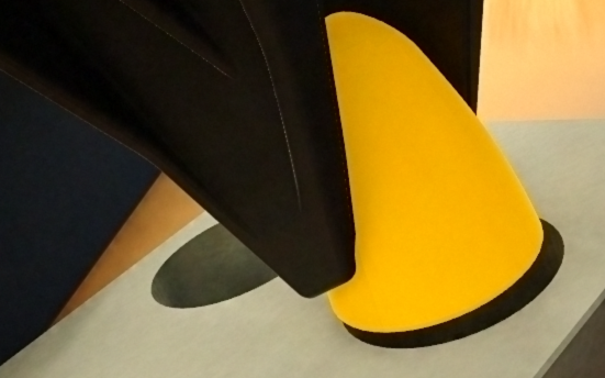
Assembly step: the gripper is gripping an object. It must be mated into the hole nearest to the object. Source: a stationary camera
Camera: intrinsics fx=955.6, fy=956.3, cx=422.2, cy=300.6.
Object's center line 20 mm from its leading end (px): [387, 145]
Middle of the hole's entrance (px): [449, 274]
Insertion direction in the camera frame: [0.32, 0.80, 0.50]
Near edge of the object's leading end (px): [456, 320]
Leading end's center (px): [436, 266]
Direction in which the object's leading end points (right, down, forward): [0.34, 0.81, 0.48]

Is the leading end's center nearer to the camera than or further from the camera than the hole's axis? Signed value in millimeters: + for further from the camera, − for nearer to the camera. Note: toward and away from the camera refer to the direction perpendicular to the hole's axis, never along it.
1

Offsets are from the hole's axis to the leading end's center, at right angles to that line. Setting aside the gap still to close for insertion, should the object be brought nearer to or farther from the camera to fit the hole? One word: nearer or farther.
nearer
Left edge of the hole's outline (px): [340, 316]
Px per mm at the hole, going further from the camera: 3.3
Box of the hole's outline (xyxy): [340, 212, 564, 348]

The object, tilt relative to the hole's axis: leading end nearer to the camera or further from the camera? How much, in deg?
1° nearer
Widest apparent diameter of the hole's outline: 235 px
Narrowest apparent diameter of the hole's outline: 115 px
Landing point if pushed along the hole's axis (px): [440, 275]
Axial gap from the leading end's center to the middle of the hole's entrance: 2 mm
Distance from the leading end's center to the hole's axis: 2 mm
